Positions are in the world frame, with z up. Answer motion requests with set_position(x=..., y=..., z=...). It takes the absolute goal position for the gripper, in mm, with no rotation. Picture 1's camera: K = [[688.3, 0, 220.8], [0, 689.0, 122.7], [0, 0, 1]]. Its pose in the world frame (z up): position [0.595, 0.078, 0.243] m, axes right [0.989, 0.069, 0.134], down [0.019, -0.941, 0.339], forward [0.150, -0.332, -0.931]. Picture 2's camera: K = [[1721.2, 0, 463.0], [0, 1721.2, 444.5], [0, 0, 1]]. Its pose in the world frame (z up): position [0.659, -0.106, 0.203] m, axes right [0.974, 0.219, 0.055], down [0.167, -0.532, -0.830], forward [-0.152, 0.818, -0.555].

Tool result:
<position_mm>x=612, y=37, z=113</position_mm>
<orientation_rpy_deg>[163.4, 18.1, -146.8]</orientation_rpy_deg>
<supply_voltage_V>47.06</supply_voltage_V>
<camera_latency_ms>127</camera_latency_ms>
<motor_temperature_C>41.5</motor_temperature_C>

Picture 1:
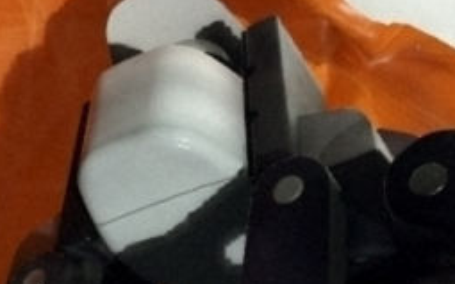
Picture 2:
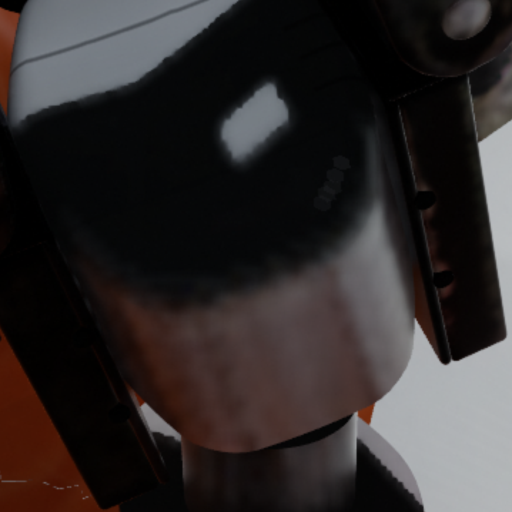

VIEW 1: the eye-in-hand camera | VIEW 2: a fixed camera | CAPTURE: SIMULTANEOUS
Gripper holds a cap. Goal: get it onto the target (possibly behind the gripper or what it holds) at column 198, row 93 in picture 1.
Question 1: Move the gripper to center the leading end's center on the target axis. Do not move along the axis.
set_position(x=613, y=41, z=113)
